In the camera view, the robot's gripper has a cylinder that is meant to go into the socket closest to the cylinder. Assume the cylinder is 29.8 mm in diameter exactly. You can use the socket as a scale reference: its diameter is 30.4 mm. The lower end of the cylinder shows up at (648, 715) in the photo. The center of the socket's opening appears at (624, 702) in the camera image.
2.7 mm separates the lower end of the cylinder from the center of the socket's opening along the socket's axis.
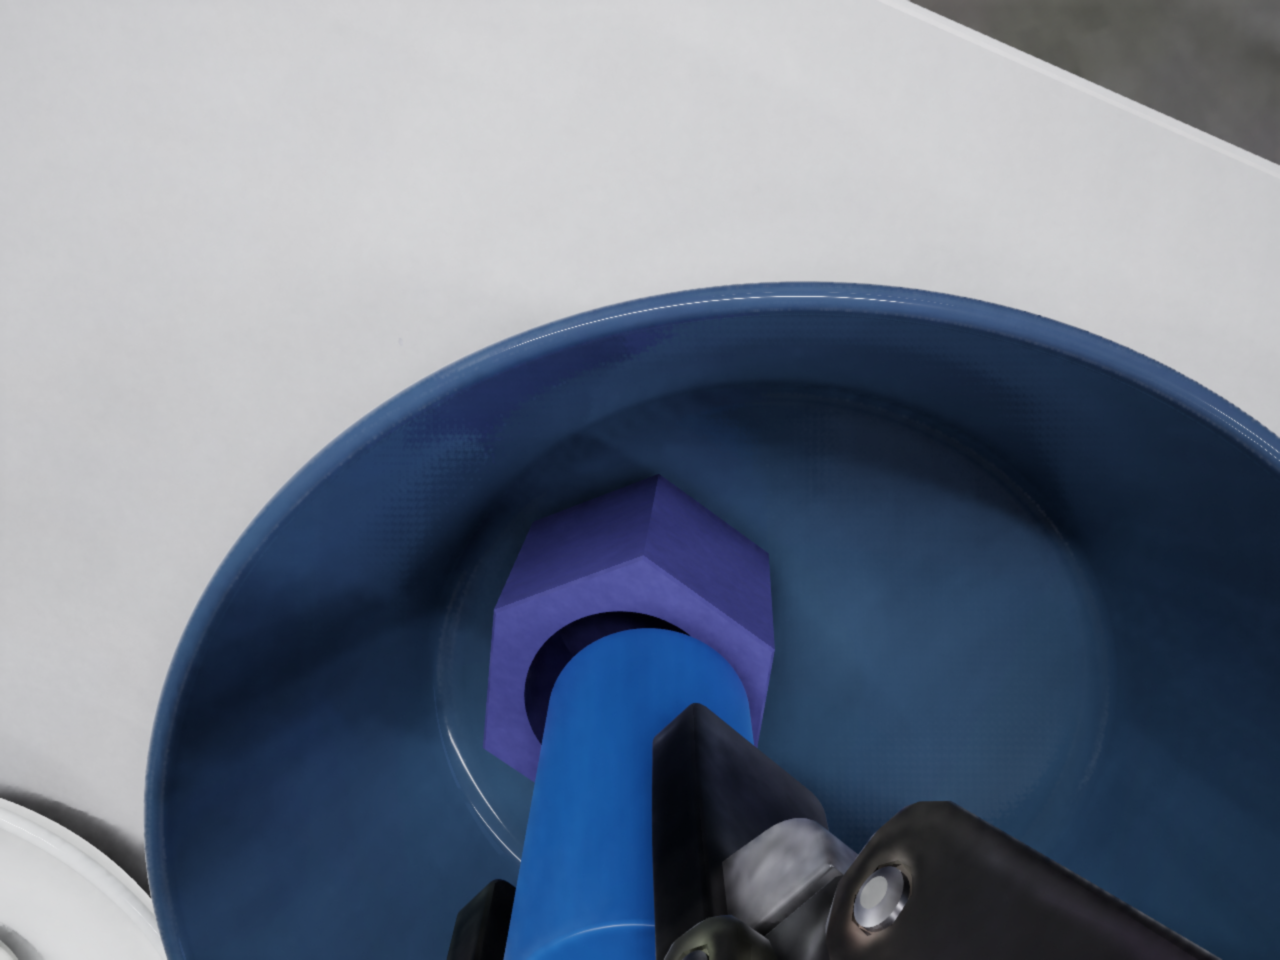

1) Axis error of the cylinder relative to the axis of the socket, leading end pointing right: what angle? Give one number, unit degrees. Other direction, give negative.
-3.4
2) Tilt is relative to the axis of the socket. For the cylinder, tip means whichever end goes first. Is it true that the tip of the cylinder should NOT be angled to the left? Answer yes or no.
yes
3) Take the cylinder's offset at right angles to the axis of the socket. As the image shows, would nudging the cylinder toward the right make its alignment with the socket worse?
Yes
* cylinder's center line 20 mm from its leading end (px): (646, 798)
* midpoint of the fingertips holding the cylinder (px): (635, 854)
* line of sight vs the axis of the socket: 31.5 deg
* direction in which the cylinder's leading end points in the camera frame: [0.02, -0.35, 0.94]
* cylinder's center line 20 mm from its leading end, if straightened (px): (637, 796)
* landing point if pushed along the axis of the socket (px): (650, 706)
